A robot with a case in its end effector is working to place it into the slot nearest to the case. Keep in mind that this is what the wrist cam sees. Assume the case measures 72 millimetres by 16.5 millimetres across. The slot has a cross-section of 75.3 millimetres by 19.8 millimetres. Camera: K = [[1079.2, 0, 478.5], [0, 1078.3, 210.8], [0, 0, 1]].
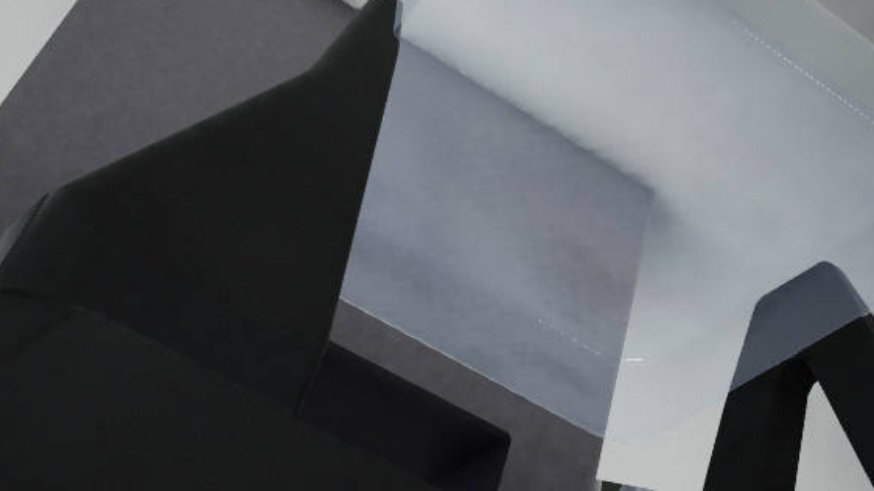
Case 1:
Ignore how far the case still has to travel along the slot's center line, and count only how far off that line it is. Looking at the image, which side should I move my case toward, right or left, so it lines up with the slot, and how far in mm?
Left, 13.2 mm
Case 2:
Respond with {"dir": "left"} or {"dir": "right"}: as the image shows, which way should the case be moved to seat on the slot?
{"dir": "left"}
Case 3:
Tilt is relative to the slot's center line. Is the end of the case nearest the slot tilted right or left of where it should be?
left
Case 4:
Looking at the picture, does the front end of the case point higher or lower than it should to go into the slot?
lower
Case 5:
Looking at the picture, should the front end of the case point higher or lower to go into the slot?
higher
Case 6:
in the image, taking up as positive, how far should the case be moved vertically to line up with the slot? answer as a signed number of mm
-6.6 mm
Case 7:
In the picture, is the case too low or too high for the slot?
It's too high in the picture.
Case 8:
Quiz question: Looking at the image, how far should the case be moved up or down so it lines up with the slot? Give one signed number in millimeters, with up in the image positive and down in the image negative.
-6.6 mm
